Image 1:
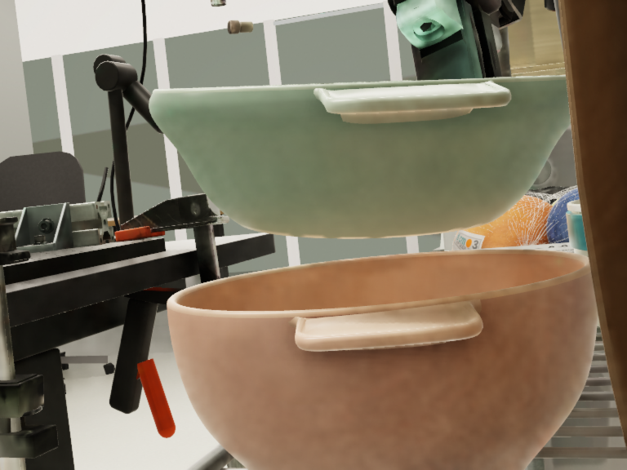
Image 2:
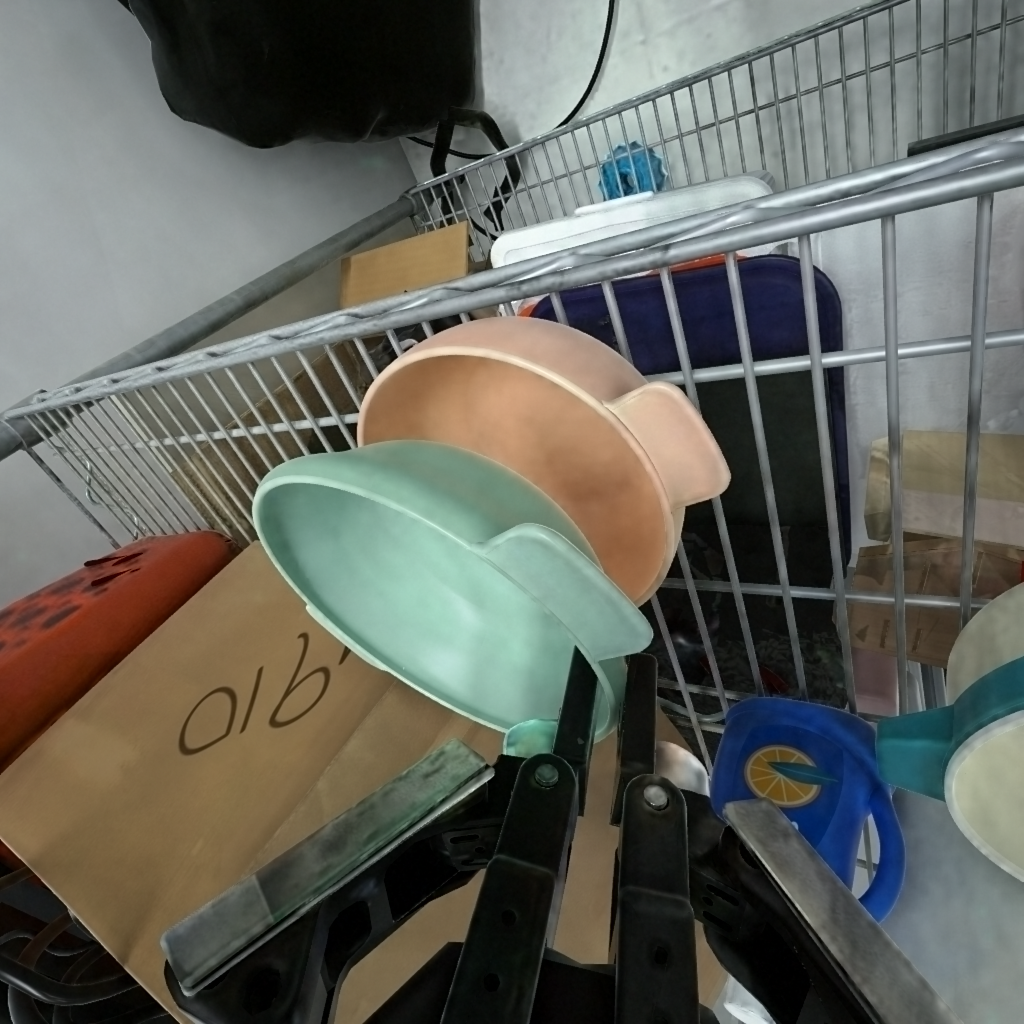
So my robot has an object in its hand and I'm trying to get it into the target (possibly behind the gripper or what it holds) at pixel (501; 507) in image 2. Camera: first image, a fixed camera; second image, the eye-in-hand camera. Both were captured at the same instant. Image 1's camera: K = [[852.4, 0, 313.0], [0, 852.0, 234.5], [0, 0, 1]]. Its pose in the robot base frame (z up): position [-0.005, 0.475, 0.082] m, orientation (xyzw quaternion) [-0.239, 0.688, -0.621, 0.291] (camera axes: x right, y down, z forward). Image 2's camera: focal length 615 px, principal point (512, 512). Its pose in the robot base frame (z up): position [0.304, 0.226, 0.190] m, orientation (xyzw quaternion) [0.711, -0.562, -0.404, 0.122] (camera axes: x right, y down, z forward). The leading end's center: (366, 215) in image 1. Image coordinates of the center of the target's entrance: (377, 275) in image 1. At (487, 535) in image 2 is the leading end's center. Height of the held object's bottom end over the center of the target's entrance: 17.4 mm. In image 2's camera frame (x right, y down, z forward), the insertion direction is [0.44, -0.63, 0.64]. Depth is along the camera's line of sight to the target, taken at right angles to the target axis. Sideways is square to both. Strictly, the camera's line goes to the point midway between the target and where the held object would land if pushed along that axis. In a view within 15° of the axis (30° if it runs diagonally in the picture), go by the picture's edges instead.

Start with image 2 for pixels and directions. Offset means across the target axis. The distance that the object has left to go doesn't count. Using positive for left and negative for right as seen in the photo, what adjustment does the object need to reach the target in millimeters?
+1.3 mm
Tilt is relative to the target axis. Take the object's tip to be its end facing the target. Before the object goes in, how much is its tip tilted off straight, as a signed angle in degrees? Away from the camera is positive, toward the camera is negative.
-8°
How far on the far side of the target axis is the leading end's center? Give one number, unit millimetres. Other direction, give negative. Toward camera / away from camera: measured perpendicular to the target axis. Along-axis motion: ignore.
-5.5
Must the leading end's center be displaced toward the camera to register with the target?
No
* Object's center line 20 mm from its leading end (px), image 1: (365, 146)
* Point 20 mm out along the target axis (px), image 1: (370, 206)
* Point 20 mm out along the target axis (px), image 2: (473, 546)
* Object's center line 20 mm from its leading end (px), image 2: (454, 582)
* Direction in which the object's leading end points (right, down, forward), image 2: [0.47, -0.70, 0.53]
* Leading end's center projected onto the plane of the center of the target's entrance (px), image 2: (510, 501)
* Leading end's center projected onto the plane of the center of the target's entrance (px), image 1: (372, 274)
